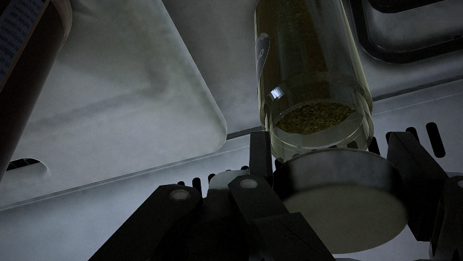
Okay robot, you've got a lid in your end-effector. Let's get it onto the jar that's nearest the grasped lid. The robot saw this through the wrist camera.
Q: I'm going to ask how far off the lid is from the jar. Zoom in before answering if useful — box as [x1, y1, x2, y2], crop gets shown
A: [230, 41, 450, 261]
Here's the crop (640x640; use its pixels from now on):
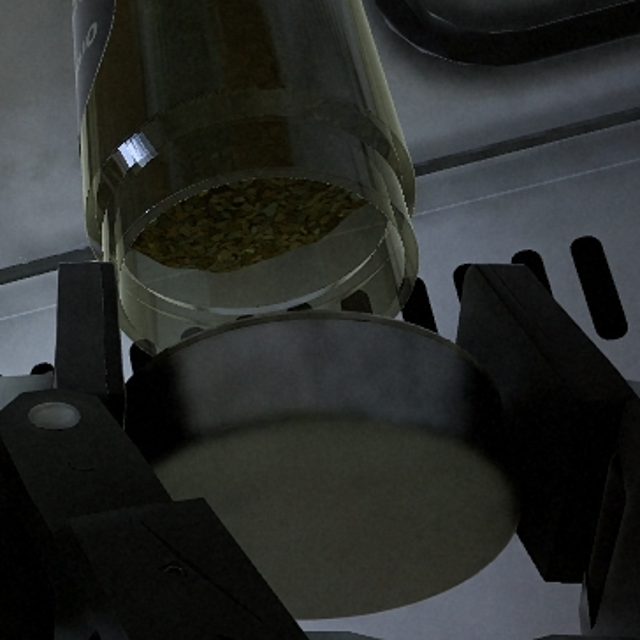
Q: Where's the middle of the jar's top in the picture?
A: x=260, y=283
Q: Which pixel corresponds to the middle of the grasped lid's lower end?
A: x=299, y=429
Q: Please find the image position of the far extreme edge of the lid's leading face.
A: x=316, y=527
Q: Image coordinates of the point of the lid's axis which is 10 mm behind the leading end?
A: x=308, y=503
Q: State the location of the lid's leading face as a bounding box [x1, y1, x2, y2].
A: [106, 307, 501, 528]
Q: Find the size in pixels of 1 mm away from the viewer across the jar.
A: 5.2
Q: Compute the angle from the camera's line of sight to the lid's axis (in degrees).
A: 56
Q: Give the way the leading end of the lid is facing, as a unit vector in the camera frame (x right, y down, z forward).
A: [0.05, -0.75, 0.66]
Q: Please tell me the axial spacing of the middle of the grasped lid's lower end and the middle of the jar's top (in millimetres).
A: 22.6
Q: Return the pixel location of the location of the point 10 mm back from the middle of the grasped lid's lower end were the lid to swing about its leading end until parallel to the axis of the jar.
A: x=312, y=501
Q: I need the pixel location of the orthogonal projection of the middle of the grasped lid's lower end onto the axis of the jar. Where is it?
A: x=283, y=423
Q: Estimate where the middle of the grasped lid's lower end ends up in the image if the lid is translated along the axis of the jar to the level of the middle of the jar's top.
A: x=274, y=289
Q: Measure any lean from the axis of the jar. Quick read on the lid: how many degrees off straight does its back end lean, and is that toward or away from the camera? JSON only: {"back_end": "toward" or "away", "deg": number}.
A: {"back_end": "away", "deg": 2}
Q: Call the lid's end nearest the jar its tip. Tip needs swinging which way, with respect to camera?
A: Away from the camera.
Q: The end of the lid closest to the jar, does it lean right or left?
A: It leans right.
